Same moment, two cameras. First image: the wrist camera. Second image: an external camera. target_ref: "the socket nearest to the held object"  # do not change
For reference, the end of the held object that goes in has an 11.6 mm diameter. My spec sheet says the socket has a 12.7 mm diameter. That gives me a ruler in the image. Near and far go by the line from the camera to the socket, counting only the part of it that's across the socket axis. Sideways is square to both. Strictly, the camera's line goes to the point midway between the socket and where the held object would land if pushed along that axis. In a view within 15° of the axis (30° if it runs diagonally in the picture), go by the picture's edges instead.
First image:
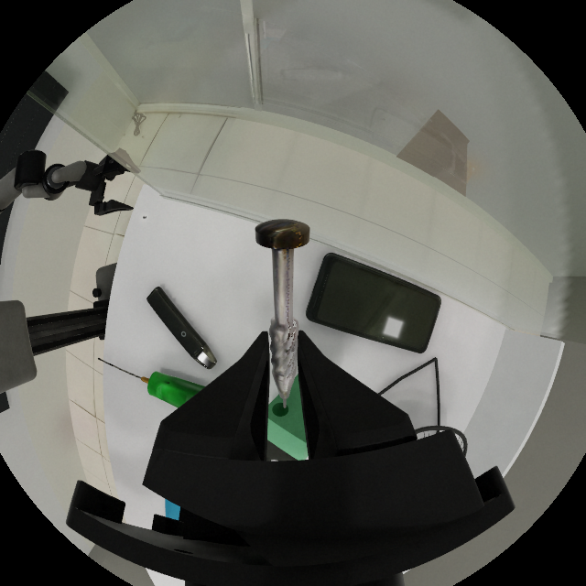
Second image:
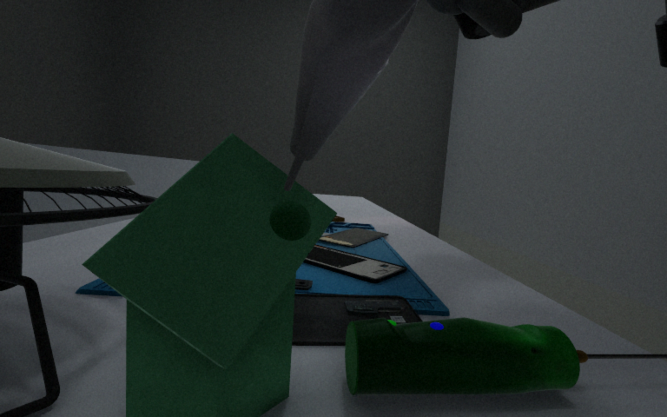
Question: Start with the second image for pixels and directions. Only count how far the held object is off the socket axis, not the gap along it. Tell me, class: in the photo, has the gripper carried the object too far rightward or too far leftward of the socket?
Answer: It has carried it too far leftward.

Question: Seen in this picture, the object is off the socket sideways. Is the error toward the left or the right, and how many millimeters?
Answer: Toward the left, 5.3 mm

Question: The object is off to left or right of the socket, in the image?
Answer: Left

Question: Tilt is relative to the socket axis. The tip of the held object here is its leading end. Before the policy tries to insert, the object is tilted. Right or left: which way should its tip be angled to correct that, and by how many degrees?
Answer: Left, 2 degrees

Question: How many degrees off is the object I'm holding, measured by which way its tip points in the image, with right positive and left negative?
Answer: 2°

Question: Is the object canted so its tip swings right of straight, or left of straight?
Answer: Right

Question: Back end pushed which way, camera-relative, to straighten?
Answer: Toward the camera.

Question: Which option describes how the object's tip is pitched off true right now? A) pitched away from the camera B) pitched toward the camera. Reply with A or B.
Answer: B

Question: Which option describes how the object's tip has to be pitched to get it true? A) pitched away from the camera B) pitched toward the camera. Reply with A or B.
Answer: A

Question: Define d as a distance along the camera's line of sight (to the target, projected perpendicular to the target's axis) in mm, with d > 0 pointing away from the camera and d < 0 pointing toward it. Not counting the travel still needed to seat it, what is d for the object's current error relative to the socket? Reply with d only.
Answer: 2.2
